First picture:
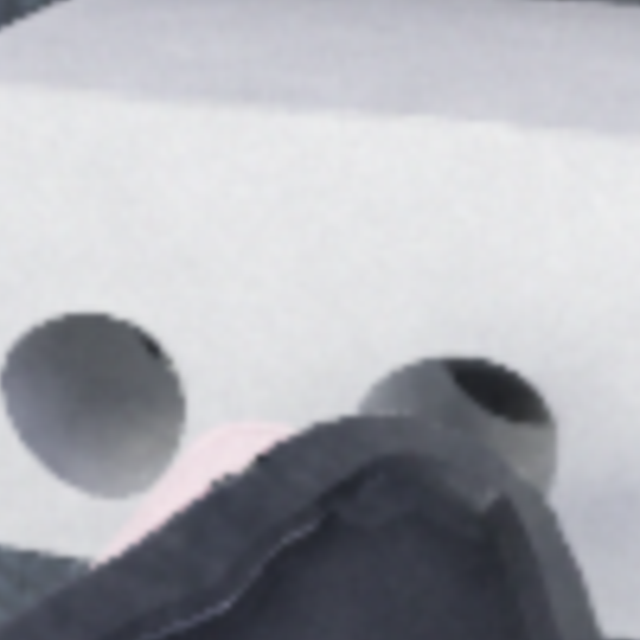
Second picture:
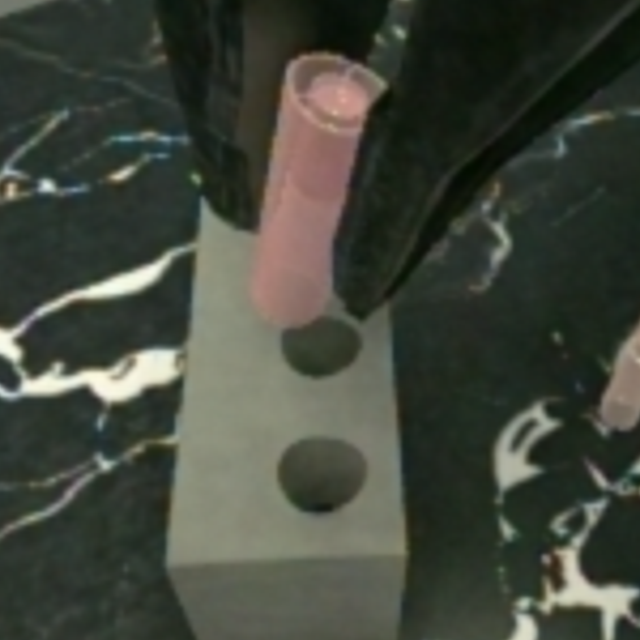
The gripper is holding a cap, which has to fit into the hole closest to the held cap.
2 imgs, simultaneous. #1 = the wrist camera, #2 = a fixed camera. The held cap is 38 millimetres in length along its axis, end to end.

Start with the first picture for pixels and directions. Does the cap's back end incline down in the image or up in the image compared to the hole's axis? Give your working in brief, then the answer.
Leading end at (275,499)
10 mm back along its center line: (202,604)
If it were straight, that would be at (218,574)
The difference has a component of 34.9 px down in the image
At about 16.23 px/mm, that's 34.9 / 16.23 = 2.2 mm
Its back end leans asin(2.2 / 10) = 13° that way, so its leading end points up in the image
=> down
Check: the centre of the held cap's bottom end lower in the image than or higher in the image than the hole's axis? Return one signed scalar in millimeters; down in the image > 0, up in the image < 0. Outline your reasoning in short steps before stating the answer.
Leading end at (275,499), hole at (456,452)
Gap along the axis ≈ 19.5 mm
Pushed straight in, it lands at (366,381)
Its miss has a component of 59.3 px up in the image
Scale that way ≈ 13.78 px/mm
Offset = 59.3 / 13.78 = 4.3 mm
=> -4.3
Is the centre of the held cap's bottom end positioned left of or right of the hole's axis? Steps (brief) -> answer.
Leading end at (275,499), hole at (456,452)
Gap along the axis ≈ 19.5 mm
Pushed straight in, it lands at (366,381)
Its miss has a component of 92.6 px left
Scale that way ≈ 14.56 px/mm
Offset = 92.6 / 14.56 = 6.4 mm
=> left
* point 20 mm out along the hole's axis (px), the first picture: (377,583)
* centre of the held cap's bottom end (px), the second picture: (287,295)
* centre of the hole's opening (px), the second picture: (320,345)
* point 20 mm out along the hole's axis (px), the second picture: (316,263)
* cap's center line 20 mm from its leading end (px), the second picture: (311,204)
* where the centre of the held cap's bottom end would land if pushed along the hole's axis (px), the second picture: (295,374)
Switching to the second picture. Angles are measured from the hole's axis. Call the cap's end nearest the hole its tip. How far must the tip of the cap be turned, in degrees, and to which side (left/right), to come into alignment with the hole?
12 degrees, right
